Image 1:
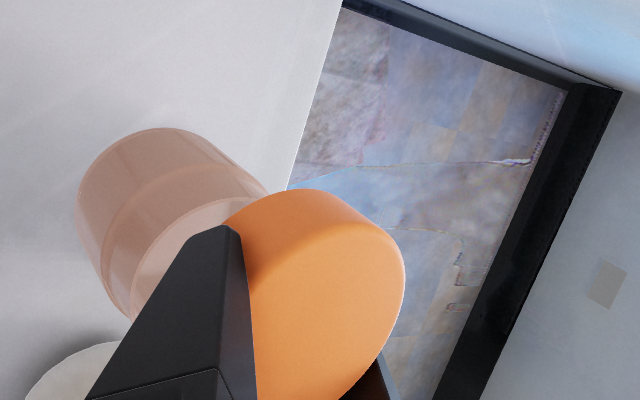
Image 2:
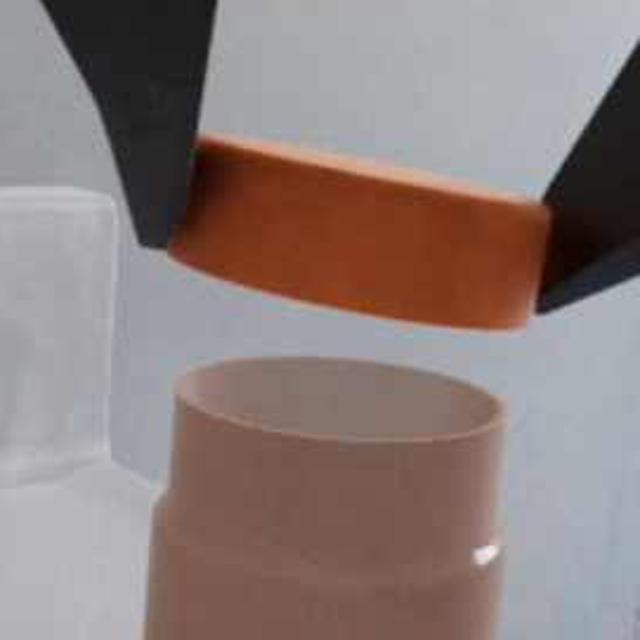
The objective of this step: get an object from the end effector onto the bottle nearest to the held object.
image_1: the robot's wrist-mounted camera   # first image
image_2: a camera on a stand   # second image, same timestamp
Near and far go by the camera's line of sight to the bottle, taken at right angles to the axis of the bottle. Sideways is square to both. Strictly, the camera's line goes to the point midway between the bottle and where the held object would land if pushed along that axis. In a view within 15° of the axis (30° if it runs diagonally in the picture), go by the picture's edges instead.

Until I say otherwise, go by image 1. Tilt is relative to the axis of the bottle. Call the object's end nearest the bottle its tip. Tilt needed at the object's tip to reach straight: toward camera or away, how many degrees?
Away, 6°
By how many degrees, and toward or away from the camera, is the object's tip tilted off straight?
6 degrees, toward the camera.
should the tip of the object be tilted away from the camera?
yes
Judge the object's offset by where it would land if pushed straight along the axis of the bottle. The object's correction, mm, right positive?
-7.3 mm
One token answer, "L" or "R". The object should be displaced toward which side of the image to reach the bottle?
L
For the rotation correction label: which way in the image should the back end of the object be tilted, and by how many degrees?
Left, 2°
